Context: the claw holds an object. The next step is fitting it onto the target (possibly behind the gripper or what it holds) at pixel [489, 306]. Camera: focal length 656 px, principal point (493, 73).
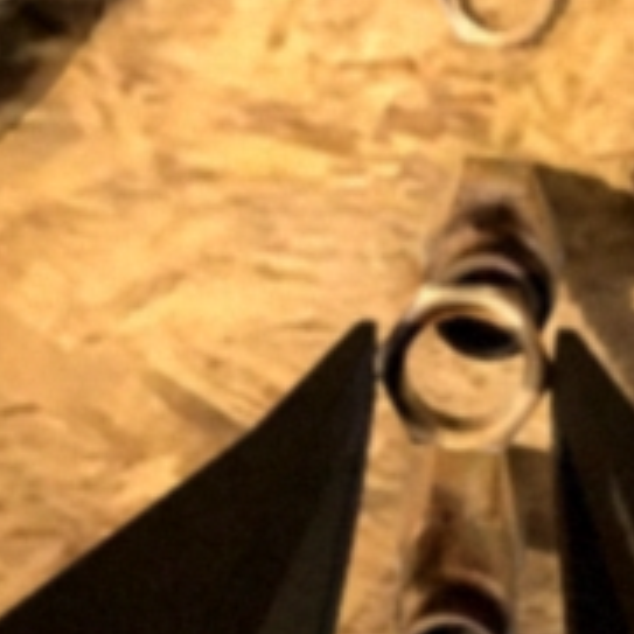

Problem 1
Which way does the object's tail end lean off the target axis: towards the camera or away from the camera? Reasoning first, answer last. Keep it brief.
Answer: If it were straight, the object would be seen about 34° from end-on
It's seen about 29° from end-on
Its tail end leans 34 - 29 = 5° towards the camera, so its leading end points away from the camera
Answer: towards
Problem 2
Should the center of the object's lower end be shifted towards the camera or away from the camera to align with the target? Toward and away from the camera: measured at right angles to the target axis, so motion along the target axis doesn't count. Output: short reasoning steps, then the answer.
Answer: Leading end at (465, 360), target at (489, 306)
Gap along the axis ≈ 8.8 mm
Pushed straight on, it lands at (468, 330)
Its miss has a component of 24.8 px away from the camera
Scale that way ≈ 5.26 px/mm
Offset = 24.8 / 5.26 = 4.7 mm
Answer: towards
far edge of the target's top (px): (486, 362)
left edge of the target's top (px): (428, 303)
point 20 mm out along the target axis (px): (487, 380)
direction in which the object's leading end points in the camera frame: [-0.01, -0.09, 1.00]
